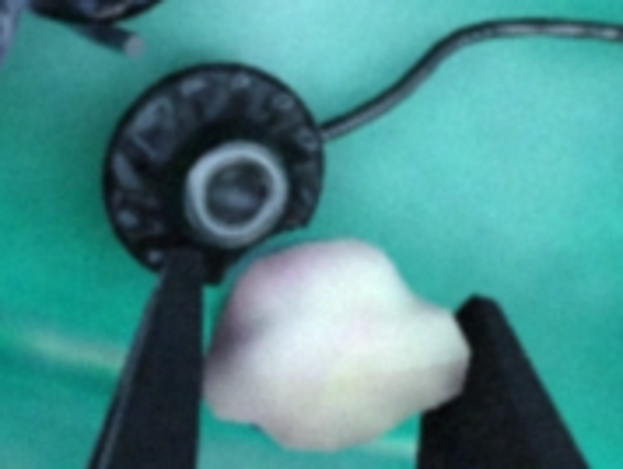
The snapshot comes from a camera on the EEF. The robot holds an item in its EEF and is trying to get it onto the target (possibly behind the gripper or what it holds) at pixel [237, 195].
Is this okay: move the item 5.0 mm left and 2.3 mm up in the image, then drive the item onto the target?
Not yet. That move goes the wrong way. Swing the item's rear end 12° right and 3° up in the image, pivoting on its leading end. Move the item 5.0 mm right and 2.3 mm up in the image. Then guide it straight on.
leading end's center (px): [309, 320]
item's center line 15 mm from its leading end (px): [330, 381]
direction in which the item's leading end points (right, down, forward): [-0.17, -0.24, 0.96]
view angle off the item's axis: 28°
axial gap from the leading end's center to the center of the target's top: 46.4 mm
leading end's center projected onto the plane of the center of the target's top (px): [208, 211]
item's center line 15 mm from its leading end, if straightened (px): [356, 371]
